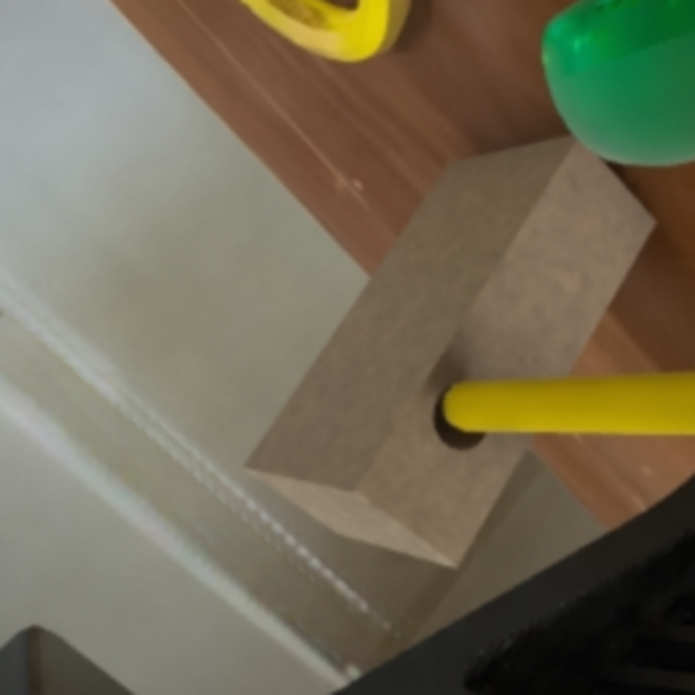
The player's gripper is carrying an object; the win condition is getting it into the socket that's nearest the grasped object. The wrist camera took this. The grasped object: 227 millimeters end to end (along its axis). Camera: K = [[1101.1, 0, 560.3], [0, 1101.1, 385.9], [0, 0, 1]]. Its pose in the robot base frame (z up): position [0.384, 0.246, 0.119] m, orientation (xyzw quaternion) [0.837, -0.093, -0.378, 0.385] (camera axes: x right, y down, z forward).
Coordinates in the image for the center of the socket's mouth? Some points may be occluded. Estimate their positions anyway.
[462, 416]

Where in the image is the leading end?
[457, 405]

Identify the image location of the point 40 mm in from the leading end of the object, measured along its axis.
[632, 406]

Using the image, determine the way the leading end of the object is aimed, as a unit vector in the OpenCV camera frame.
[-0.66, 0.01, 0.75]

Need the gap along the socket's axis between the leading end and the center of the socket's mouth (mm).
1.4 mm

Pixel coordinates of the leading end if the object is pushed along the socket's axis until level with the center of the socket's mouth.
[452, 405]

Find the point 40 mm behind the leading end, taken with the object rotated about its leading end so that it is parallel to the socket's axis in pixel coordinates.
[622, 419]

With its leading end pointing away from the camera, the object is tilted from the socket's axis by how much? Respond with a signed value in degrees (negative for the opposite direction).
-3

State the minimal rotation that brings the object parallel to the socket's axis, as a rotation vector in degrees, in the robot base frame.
[1, -4, 0]

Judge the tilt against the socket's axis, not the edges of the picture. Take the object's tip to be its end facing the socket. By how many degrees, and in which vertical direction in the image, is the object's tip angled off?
3° down

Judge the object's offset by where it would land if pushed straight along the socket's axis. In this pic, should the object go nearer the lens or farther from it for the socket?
Farther
